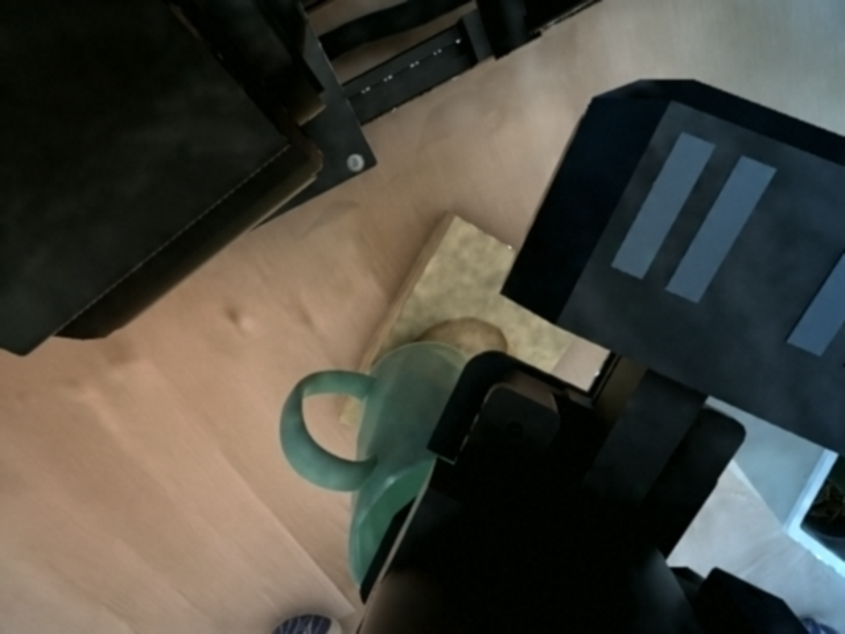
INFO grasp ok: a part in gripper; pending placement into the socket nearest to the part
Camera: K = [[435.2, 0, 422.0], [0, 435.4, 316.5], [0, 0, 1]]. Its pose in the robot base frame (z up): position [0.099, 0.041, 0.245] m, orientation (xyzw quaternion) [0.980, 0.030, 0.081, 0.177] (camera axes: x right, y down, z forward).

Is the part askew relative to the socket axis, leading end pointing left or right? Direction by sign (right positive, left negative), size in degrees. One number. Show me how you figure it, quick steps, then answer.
Leading end at (422, 395)
50 mm back along its center line: (439, 451)
If it were straight, that would be at (437, 451)
The difference has a component of 1.3 px right
At about 2.15 px/mm, that's 1.3 / 2.15 = 0.6 mm
Its rear end leans asin(0.6 / 50) = 1° that way, so its leading end points left
So: -1
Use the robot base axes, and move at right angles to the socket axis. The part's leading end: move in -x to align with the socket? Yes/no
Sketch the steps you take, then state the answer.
Move right ≈ 24.6 mm, along [0.91, 0.41, 0.00]
Move away from the camera ≈ 1.5 mm, along [0.41, -0.91, 0.00]
x: 24.6 × 0.91 + 1.5 × 0.41 = 23.0 mm
So: No
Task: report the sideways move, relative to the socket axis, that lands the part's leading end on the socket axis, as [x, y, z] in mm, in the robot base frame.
[23.1, 8.7, 0.0]
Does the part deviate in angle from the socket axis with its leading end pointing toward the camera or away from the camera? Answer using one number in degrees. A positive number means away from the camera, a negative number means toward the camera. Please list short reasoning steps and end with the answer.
If it were straight, the part would be seen about 32° from end-on
It's seen about 33° from end-on
Its rear end leans 33 - 32 = 1° away from the camera, so its leading end points toward the camera
So: -1
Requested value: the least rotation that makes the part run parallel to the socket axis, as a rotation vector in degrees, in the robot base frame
[-1, -1, 0]
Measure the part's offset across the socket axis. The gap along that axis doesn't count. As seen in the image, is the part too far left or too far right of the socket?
Too far left
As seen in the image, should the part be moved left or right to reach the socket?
Right
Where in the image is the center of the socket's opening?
(459, 374)
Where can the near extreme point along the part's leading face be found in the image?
(401, 345)
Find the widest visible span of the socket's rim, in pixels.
122
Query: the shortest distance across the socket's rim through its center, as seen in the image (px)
105
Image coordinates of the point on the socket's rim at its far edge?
(476, 421)
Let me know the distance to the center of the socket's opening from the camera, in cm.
26.2 cm
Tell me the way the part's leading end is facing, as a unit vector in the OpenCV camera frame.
[-0.16, -0.36, 0.92]
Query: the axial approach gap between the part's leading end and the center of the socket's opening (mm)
9.7
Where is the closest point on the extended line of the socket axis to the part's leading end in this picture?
(463, 382)
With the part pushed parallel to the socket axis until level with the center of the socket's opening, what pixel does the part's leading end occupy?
(419, 386)
